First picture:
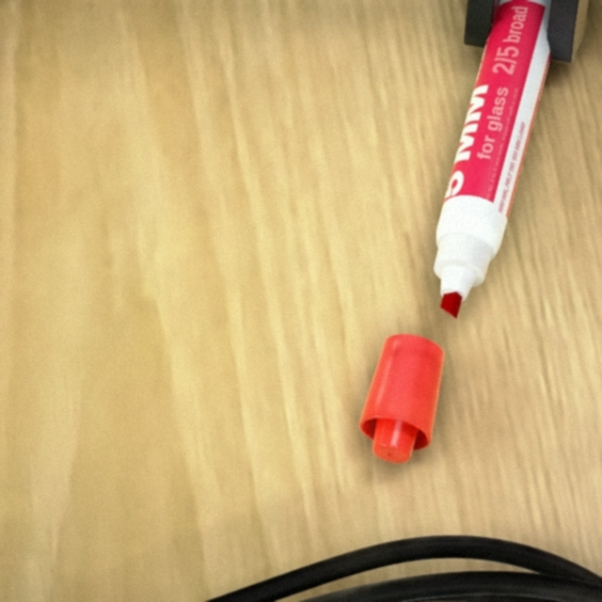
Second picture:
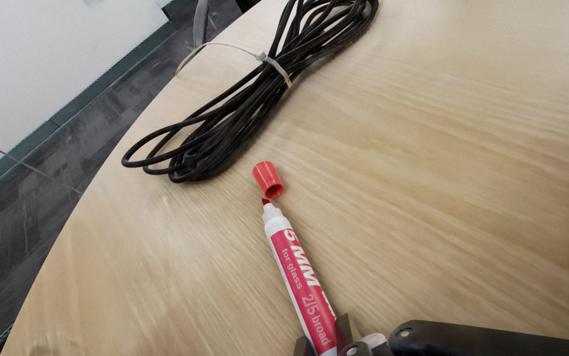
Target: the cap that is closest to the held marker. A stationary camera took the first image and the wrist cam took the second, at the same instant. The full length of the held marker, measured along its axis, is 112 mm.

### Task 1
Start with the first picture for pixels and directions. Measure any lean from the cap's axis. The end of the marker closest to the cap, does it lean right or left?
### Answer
It leans left.
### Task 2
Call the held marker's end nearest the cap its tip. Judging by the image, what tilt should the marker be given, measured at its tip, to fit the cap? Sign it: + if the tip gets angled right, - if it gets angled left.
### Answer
2.1°
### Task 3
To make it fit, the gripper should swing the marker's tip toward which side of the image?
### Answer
Right
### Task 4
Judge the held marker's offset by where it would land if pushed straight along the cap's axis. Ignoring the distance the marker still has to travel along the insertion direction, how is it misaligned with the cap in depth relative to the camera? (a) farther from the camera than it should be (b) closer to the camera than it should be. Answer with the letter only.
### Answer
b
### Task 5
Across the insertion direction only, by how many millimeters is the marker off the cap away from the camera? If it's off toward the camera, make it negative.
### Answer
-8.3 mm
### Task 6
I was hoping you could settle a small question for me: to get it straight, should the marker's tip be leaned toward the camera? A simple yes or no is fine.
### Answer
No
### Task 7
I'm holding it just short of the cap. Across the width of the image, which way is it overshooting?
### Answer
To the right.
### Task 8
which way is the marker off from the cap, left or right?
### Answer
right
